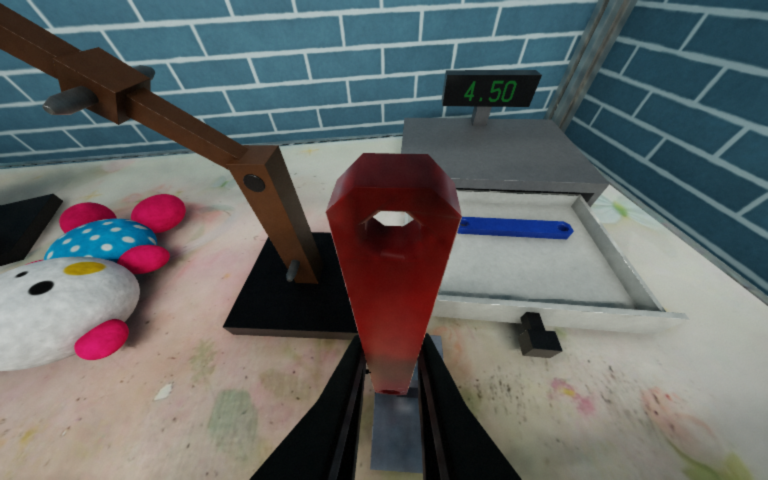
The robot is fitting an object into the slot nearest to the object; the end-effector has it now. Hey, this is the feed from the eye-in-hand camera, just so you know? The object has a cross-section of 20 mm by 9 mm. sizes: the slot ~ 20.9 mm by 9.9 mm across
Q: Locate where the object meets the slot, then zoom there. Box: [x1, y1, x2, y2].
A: [340, 320, 470, 450]
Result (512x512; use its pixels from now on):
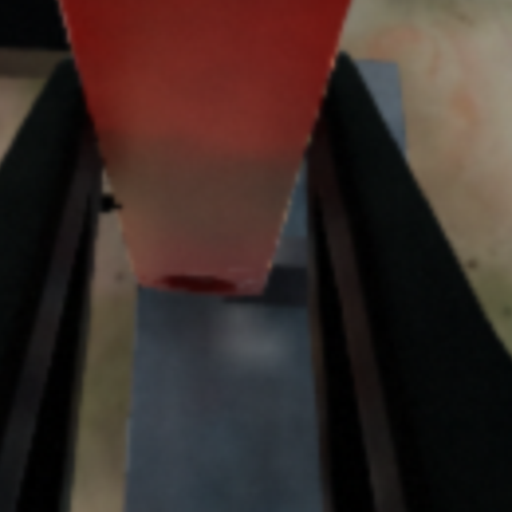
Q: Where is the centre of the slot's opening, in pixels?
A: [285, 270]
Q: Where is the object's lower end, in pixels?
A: [200, 262]
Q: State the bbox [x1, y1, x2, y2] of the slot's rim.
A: [222, 233, 352, 310]
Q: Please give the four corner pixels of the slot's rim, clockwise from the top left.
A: [223, 233], [347, 239], [352, 310], [222, 302]
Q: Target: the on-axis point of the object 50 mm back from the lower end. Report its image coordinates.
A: [201, 182]
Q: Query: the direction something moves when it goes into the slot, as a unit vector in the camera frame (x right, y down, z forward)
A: [0.02, 0.66, 0.75]
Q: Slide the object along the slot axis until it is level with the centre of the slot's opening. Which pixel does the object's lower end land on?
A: [200, 264]
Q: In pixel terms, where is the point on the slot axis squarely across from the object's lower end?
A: [286, 268]
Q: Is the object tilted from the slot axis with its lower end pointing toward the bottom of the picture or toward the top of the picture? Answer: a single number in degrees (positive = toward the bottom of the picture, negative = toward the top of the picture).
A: 0.5
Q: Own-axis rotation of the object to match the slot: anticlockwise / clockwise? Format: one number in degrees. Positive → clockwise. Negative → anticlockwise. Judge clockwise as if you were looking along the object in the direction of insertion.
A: -1.1
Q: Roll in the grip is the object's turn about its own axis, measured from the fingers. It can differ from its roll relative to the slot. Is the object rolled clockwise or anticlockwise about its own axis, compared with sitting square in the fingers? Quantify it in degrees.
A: Clockwise, 1.5°
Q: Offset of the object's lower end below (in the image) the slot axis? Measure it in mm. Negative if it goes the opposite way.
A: -1.0
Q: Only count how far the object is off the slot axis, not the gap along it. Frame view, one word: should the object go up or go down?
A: down
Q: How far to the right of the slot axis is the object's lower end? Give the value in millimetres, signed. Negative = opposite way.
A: -14.1
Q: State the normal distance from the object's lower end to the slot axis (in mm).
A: 14.2 mm
